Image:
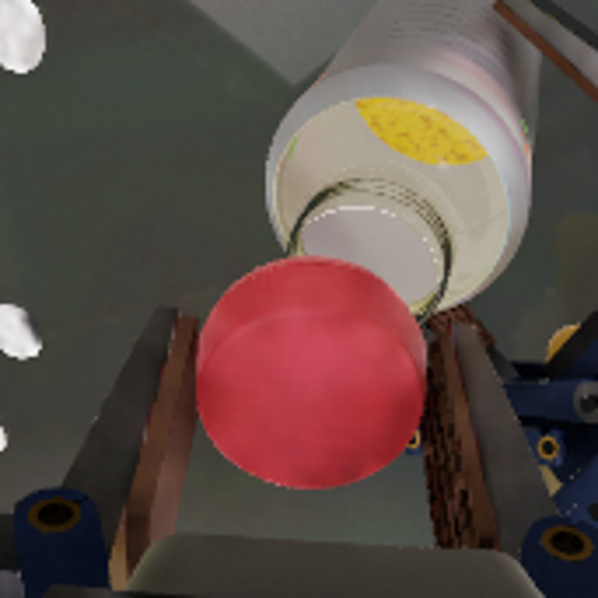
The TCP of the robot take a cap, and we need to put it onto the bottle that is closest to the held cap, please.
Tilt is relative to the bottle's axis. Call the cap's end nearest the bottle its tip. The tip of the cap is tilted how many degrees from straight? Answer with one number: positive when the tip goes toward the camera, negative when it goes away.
-5°

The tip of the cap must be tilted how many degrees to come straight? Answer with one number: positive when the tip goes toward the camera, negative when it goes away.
+5°

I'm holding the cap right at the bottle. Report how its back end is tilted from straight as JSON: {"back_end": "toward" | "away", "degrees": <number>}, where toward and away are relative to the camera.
{"back_end": "toward", "degrees": 5}

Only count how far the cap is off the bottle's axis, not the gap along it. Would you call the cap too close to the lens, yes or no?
No

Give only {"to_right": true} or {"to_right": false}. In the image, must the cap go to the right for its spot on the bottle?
{"to_right": true}

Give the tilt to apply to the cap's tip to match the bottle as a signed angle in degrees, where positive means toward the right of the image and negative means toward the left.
+12°

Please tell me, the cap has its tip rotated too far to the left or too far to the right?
Too far to the left.
